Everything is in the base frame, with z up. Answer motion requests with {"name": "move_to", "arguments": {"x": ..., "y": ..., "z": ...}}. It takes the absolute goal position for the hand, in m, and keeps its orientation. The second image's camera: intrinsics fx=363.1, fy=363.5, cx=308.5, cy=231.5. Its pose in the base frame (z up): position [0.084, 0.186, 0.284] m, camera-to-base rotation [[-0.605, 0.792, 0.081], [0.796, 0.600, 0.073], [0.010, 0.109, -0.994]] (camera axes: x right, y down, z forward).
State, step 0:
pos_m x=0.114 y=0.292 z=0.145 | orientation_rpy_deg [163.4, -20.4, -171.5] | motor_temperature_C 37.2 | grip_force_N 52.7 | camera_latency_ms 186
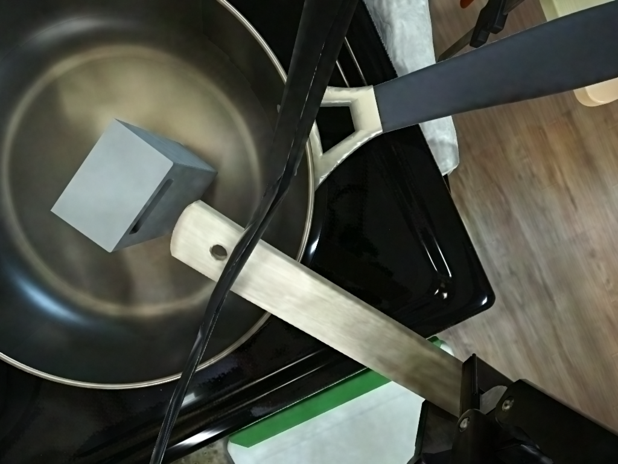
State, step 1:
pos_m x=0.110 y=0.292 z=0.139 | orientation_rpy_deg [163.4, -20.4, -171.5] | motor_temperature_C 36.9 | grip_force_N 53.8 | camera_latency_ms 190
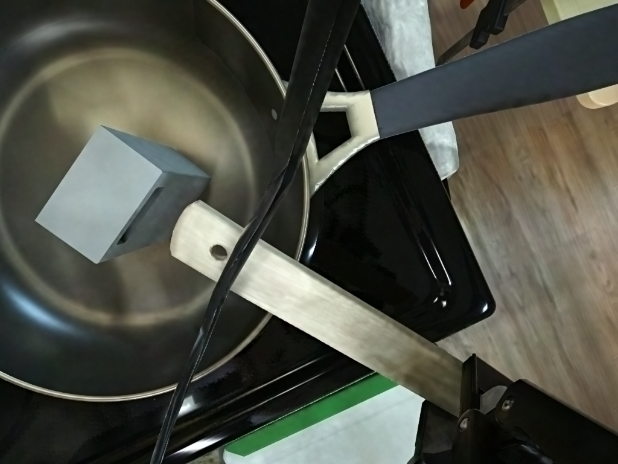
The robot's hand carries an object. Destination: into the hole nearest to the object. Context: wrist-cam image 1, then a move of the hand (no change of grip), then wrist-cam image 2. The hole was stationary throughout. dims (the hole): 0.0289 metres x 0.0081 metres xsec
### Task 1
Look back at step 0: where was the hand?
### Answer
x=0.114 y=0.292 z=0.145
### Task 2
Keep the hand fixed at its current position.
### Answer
{"name": "move_to", "arguments": {"x": 0.110, "y": 0.292, "z": 0.139}}
